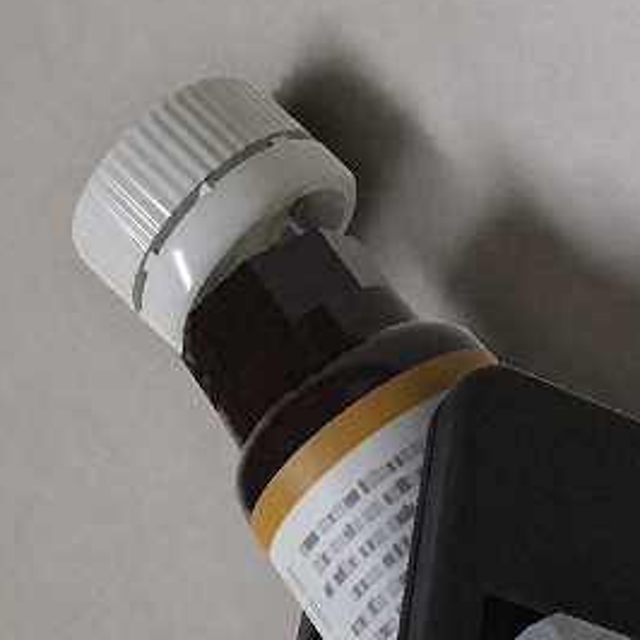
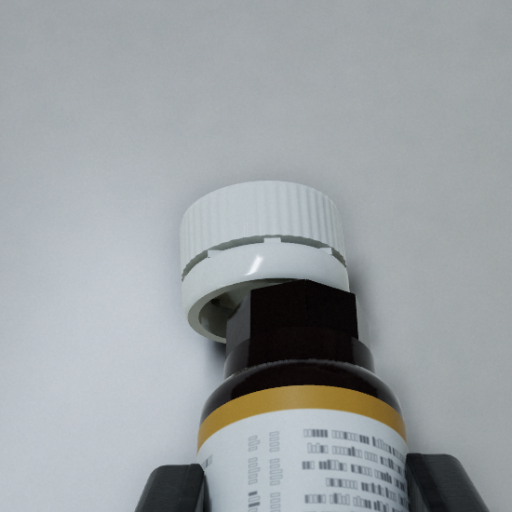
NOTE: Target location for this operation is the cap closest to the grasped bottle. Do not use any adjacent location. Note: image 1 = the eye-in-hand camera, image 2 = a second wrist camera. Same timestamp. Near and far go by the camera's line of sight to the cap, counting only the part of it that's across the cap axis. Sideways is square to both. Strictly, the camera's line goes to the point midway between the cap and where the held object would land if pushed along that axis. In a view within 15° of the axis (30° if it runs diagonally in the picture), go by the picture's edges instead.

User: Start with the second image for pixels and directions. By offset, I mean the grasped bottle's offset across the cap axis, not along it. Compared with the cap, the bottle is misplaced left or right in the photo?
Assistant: Right
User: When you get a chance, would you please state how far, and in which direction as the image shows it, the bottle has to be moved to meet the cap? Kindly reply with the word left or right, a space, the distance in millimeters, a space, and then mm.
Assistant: left 4 mm
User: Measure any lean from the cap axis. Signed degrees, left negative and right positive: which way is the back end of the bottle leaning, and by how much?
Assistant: -3.0°
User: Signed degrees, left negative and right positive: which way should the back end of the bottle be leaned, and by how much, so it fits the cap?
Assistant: +3.0°
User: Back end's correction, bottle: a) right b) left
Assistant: a
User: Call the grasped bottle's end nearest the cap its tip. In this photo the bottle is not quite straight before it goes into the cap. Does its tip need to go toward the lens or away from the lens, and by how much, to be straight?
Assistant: Toward the lens, 10.3°
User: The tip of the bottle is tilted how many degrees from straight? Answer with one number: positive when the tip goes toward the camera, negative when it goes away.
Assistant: -10.3°
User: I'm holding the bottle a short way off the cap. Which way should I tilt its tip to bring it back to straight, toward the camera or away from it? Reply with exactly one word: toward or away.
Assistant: toward
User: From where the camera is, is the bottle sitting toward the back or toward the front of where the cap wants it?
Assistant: front
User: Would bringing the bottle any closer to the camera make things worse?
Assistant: Yes
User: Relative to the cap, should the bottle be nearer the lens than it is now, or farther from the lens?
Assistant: Farther
